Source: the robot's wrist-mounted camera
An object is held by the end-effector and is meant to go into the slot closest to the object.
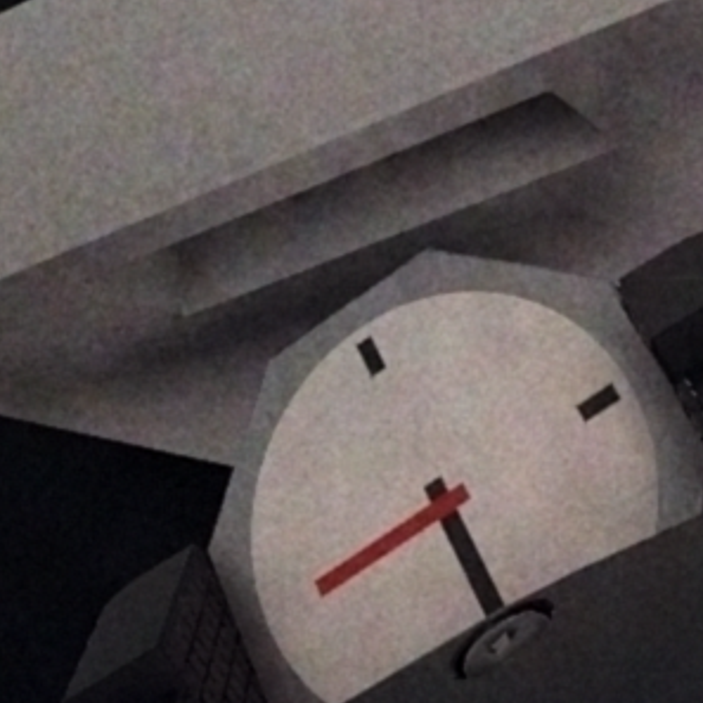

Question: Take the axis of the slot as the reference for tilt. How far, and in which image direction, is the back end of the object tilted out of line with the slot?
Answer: 12° to the right
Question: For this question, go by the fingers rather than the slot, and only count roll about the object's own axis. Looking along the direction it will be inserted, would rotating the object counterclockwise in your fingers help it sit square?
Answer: No
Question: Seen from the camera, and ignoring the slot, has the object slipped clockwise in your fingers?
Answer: No
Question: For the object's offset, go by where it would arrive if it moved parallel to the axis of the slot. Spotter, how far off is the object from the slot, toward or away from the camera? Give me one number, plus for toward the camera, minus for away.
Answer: -12.0 mm
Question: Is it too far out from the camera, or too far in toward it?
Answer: Too far out from the camera, 12.0 mm.
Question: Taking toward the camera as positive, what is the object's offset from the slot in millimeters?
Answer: -12.0 mm
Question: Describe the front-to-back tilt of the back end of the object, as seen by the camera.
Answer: Leaning toward the camera
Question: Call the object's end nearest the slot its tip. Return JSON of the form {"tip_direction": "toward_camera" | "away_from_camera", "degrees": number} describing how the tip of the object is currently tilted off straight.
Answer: {"tip_direction": "away_from_camera", "degrees": 13}
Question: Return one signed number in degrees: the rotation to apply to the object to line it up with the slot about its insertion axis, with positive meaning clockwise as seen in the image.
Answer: -2
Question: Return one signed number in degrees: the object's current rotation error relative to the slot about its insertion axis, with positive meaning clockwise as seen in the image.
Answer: 2
